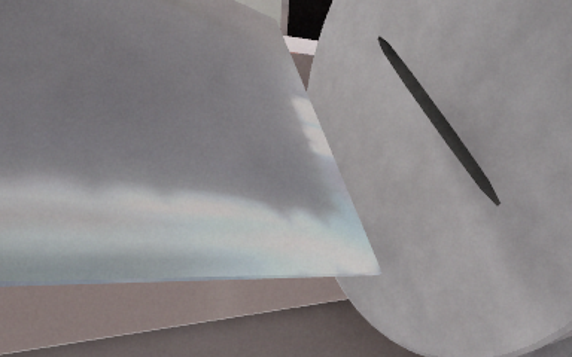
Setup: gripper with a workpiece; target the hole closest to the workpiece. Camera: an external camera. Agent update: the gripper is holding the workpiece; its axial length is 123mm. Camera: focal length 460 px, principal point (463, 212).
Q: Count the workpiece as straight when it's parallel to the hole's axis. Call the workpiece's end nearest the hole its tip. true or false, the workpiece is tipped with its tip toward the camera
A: false

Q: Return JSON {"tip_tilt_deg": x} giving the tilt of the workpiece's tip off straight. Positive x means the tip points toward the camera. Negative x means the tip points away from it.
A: {"tip_tilt_deg": -4}

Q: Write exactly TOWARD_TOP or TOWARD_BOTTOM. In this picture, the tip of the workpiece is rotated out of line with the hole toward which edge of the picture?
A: TOWARD_BOTTOM

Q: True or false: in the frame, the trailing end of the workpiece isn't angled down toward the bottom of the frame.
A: True

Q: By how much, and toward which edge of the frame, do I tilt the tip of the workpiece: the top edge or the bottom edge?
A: 5° toward the top edge

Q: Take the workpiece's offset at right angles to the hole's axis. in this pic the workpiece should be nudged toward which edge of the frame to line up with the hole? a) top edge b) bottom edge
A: a

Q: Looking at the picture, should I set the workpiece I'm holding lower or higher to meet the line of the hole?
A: higher

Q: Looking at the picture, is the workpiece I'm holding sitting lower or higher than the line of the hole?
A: lower

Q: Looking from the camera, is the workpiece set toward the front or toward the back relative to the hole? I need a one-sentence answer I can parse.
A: It is set toward the front.

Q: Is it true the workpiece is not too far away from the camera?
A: Yes
